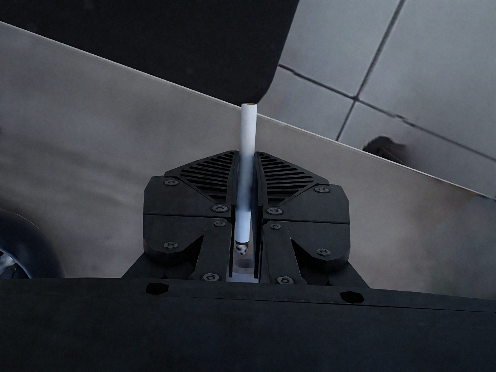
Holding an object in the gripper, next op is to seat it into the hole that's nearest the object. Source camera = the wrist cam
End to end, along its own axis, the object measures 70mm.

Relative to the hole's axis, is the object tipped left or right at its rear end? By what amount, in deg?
0°

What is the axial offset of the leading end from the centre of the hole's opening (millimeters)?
2.7

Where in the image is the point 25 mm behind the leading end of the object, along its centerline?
[244, 204]

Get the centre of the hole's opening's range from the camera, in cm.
19.8 cm

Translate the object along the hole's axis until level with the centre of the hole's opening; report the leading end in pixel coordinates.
[241, 259]

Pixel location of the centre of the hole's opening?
[245, 263]

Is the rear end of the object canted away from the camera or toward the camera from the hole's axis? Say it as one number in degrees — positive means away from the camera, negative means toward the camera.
-4

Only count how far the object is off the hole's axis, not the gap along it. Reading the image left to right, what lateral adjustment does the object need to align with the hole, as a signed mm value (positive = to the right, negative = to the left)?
+2.4 mm

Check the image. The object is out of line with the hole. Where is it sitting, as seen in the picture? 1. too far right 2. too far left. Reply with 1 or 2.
2

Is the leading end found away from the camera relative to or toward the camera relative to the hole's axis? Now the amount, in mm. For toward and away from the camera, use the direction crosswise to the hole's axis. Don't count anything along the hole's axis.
4.4 mm away

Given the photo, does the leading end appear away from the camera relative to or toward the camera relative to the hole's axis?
away
